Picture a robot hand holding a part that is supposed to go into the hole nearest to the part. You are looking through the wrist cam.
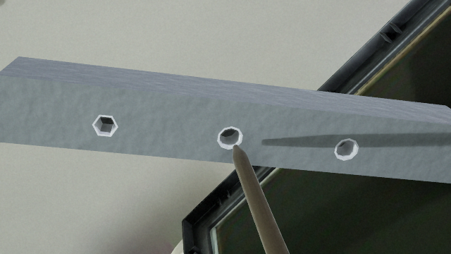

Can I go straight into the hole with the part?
Not yet. Swing the part's rear end 2.4° towards the camera, pivoting on its leading end. Move the part 0.9 mm left and 2.3 mm towards the camera. Then guide it straight in.
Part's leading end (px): (235, 147)
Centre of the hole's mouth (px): (230, 138)
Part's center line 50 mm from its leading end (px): (266, 222)
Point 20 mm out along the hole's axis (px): (236, 160)
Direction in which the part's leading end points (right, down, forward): [-0.15, -0.37, 0.92]
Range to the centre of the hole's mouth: 19.1 cm
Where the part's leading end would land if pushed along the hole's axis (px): (234, 142)
